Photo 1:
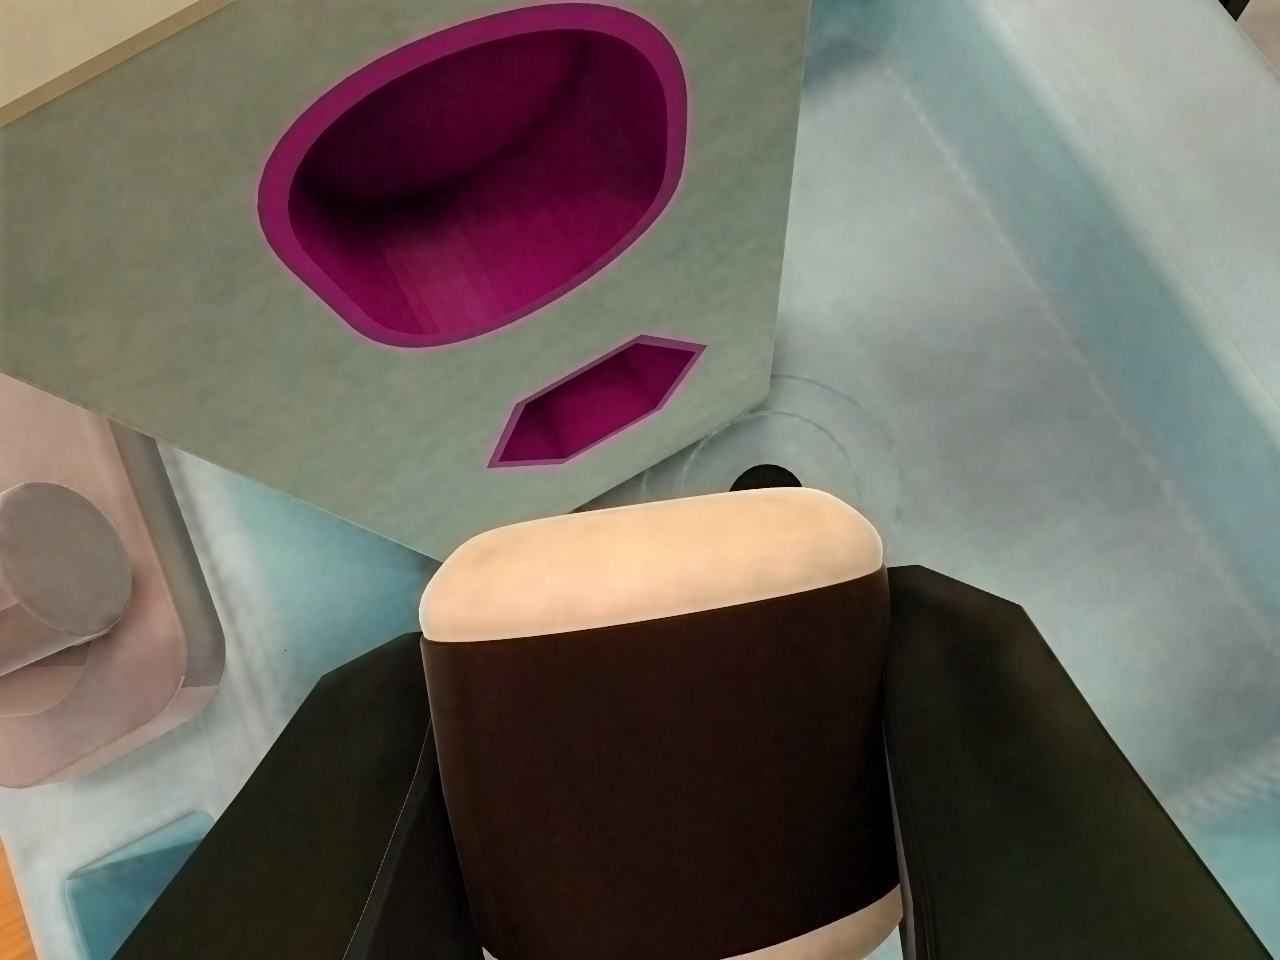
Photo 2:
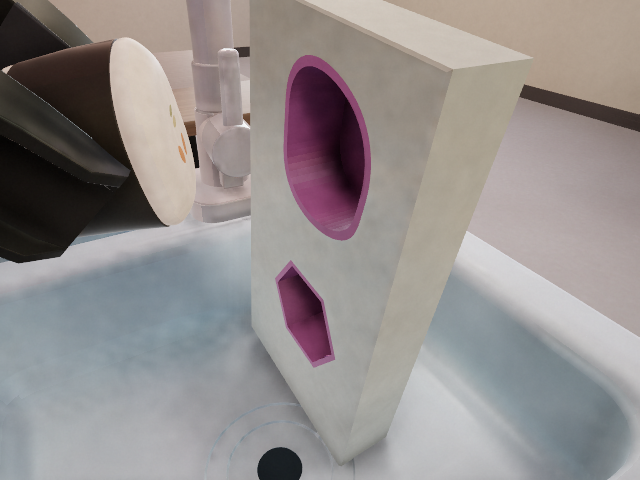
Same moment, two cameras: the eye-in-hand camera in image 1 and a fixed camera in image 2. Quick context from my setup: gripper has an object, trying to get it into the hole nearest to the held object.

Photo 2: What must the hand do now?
Swing the object's tail end 24 degrees to the near side, pivoting on its leading end. Shift the object 11 mm toward the bottom of the picture and 4 mm to the far side. Then guide it straight in.
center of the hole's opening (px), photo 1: (497, 203)
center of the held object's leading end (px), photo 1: (638, 503)
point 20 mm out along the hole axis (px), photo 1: (587, 362)
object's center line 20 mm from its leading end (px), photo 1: (674, 755)
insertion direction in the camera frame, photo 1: [-0.48, -0.84, 0.25]
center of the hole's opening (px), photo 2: (319, 152)
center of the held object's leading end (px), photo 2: (179, 132)
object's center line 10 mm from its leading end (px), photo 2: (134, 140)
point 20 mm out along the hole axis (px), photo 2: (253, 167)
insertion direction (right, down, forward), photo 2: [0.84, -0.28, 0.46]
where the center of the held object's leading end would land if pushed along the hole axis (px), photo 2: (318, 109)
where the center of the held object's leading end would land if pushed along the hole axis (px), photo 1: (440, 149)

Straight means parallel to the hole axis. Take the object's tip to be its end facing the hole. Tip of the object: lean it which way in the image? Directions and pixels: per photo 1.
Left

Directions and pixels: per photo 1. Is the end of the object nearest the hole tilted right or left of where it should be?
right

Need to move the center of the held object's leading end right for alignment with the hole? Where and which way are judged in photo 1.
yes

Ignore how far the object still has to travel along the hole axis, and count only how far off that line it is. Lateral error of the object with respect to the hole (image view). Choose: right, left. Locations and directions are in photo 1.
Left
